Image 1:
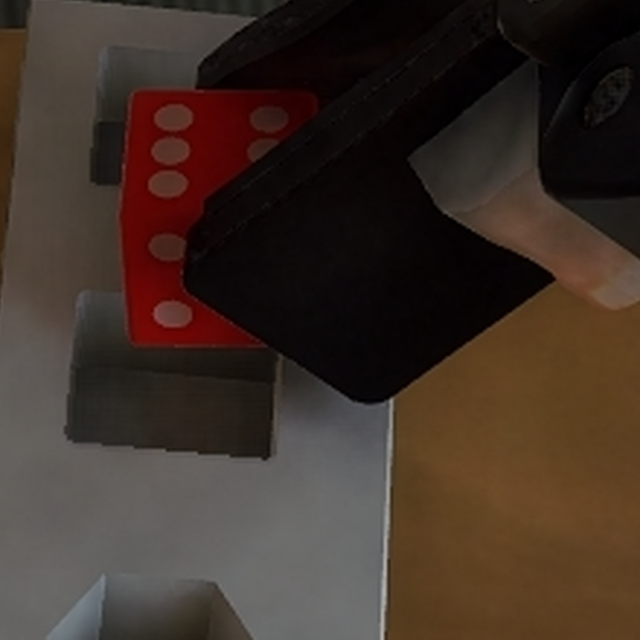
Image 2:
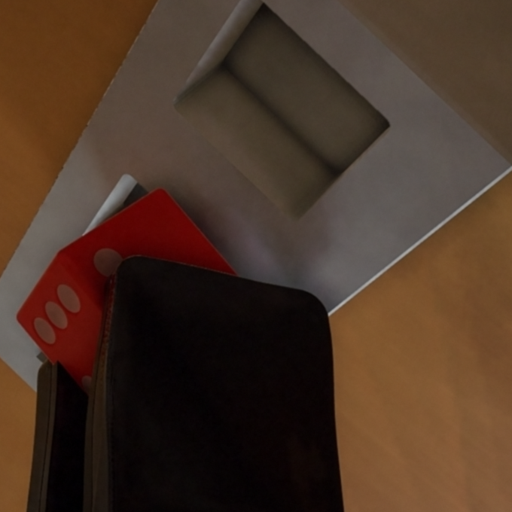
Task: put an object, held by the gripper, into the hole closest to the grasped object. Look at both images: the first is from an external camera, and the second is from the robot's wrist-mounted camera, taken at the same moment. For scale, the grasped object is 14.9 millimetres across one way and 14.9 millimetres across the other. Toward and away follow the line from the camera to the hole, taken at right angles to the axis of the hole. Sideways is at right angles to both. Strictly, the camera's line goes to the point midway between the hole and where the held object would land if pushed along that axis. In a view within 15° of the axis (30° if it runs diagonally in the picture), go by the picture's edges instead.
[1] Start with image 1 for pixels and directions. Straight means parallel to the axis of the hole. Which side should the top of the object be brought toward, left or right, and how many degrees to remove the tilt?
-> Right, 7°
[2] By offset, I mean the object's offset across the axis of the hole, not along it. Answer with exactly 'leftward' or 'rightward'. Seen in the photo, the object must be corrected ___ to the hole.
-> leftward
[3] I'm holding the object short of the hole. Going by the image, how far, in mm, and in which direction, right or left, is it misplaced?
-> 3 mm, right
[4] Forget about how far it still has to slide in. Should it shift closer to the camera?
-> Yes
